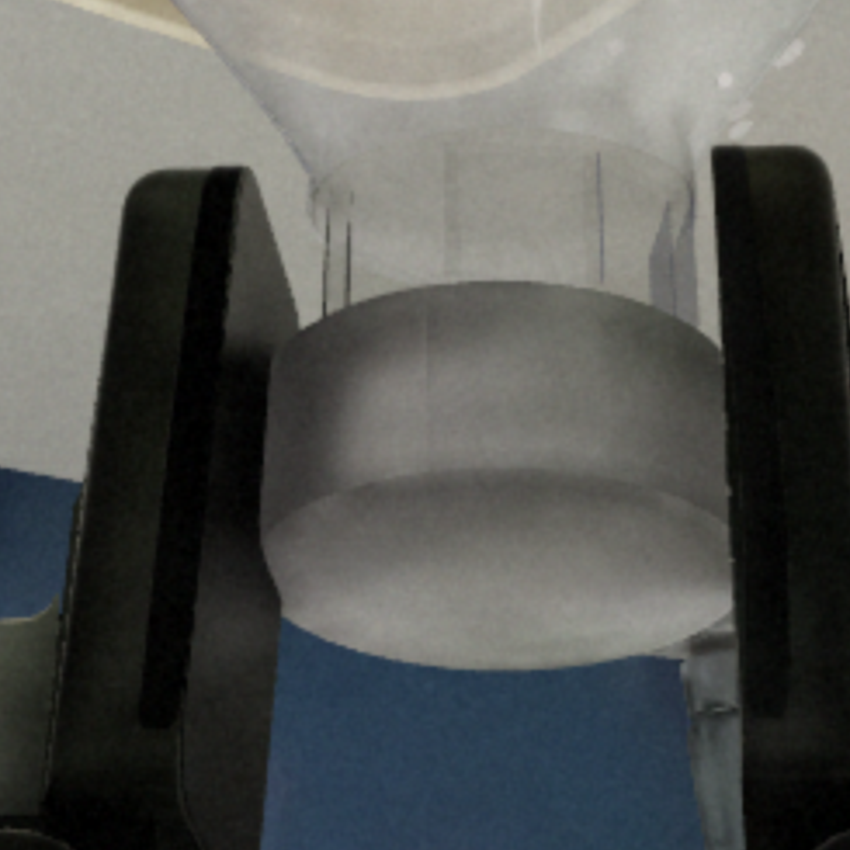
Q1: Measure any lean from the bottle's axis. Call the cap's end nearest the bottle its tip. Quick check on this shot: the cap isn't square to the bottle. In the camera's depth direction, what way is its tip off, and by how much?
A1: Away from the camera, 6°

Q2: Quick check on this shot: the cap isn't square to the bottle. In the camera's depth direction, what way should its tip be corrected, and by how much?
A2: Toward the camera, 6°
